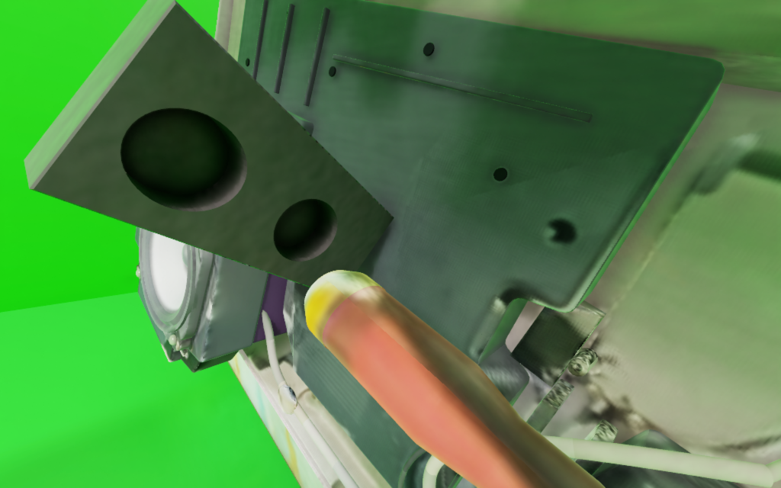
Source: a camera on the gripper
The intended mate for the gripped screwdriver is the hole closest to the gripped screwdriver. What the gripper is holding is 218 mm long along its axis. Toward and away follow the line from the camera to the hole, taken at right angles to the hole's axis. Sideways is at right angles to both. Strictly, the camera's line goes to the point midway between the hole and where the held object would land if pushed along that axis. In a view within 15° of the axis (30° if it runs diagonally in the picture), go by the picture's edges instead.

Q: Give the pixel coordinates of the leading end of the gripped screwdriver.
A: (328, 292)

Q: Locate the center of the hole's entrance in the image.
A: (308, 231)

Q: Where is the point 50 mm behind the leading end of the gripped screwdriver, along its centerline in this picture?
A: (429, 389)

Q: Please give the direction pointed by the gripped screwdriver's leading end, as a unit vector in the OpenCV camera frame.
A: [-0.70, -0.50, 0.52]

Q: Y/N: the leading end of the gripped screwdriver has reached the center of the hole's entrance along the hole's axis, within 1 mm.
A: No

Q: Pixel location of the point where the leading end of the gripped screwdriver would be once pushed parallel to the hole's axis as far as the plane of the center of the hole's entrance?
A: (286, 253)

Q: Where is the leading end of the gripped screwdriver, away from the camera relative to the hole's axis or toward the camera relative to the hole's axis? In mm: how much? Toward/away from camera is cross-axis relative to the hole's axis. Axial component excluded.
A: Toward, 1 mm

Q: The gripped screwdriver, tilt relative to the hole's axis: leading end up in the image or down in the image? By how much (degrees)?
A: Up, 1°

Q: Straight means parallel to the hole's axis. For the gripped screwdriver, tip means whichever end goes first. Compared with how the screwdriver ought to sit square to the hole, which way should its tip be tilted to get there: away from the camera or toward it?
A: Away from the camera

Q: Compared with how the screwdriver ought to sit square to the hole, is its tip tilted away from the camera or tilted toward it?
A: Toward it
